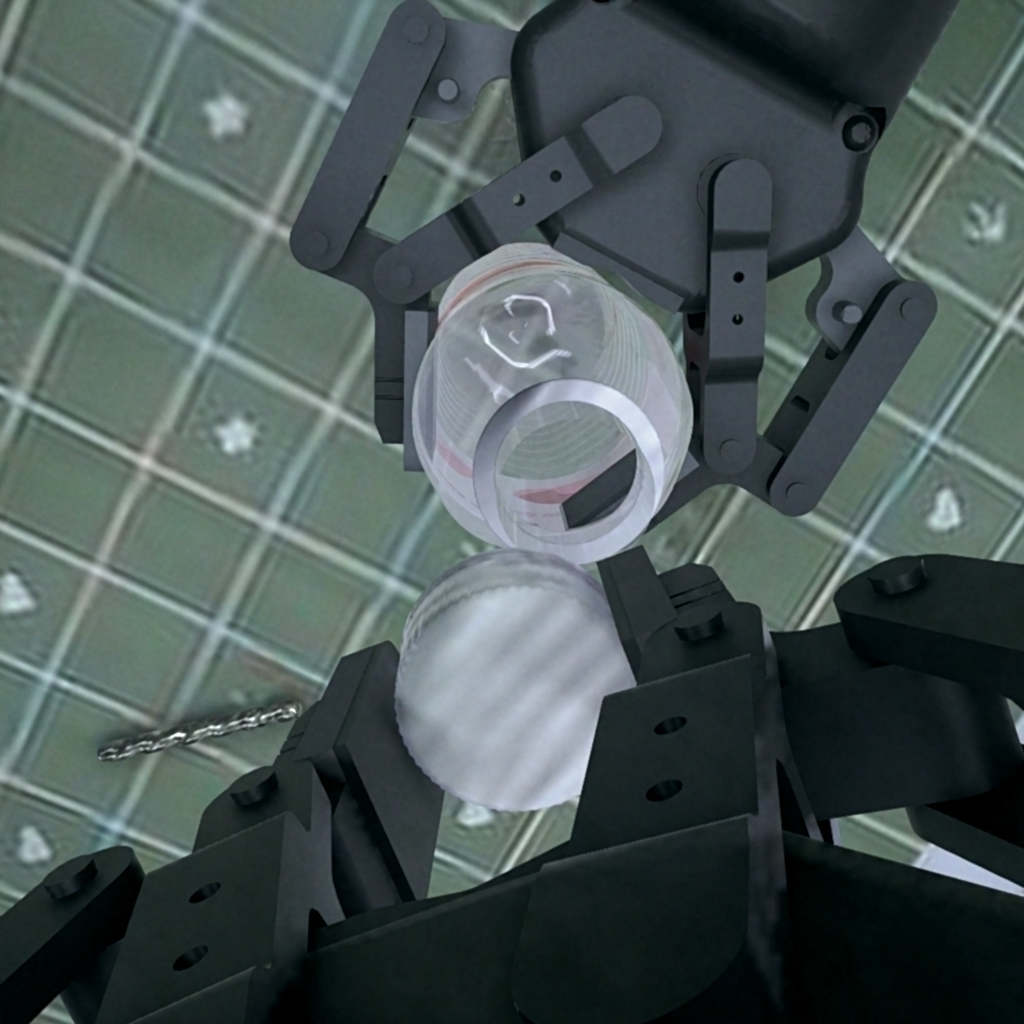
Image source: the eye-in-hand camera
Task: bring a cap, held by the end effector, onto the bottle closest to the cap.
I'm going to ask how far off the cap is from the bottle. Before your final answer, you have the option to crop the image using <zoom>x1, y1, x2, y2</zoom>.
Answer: <zoom>290, 270, 820, 800</zoom>
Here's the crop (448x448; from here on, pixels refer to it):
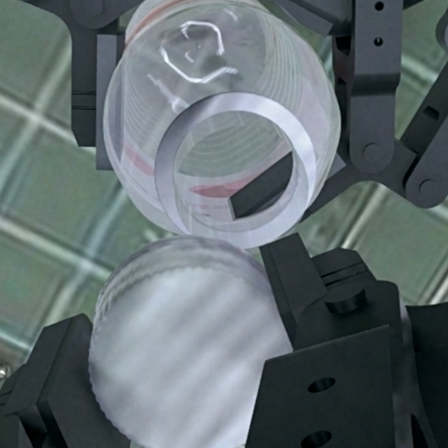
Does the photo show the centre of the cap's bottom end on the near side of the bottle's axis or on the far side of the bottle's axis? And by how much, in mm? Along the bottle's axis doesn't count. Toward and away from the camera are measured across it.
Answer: 12.2 mm to the far side
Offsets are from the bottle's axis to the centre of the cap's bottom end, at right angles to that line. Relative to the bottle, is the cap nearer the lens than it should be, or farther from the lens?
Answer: Farther
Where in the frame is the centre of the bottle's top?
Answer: (235, 173)
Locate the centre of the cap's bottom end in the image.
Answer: (189, 324)
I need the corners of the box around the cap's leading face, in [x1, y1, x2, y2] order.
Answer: [94, 234, 284, 410]
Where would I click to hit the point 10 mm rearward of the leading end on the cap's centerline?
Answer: (191, 351)
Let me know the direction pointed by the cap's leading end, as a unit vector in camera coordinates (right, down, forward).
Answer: [-0.03, -0.28, 0.96]
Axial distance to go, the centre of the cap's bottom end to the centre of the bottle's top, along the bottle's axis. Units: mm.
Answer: 43.6 mm
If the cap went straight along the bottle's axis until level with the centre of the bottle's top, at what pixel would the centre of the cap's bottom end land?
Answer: (183, 239)
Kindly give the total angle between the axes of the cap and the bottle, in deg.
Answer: 0
